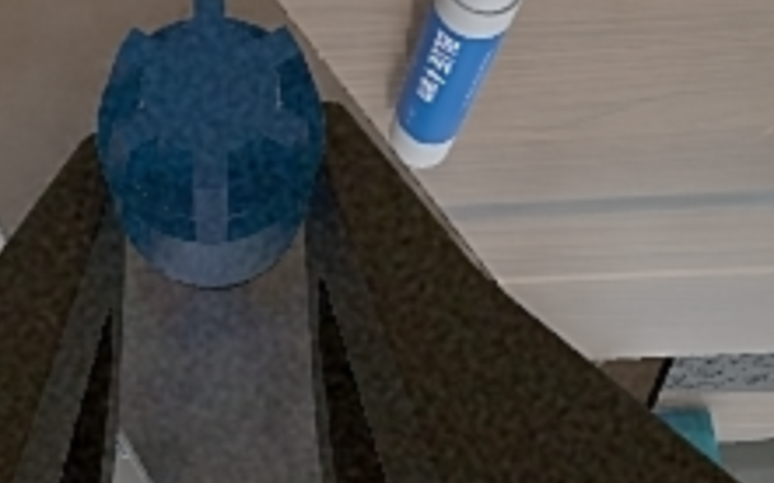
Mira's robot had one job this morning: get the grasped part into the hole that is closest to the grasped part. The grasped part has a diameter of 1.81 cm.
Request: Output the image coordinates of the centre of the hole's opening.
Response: [214, 198]
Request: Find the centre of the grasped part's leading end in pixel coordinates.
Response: [212, 185]
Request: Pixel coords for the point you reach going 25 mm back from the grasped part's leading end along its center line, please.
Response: [210, 101]
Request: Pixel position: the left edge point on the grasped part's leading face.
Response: [116, 186]
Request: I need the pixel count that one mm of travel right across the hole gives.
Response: 8.9
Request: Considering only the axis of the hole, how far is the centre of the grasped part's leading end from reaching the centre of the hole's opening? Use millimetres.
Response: 24.4 mm
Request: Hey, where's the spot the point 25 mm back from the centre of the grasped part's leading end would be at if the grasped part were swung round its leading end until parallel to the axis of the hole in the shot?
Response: [212, 83]
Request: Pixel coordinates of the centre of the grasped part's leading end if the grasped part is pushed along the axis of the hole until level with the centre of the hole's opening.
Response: [212, 255]
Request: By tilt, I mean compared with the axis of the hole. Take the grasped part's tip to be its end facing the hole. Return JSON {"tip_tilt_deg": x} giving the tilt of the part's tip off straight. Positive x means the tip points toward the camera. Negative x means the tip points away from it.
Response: {"tip_tilt_deg": -3}
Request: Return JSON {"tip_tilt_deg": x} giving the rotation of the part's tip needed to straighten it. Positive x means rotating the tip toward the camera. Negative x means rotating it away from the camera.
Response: {"tip_tilt_deg": 3}
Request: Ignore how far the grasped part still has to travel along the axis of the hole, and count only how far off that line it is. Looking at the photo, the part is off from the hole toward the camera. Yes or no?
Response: Yes
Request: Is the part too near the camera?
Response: Yes
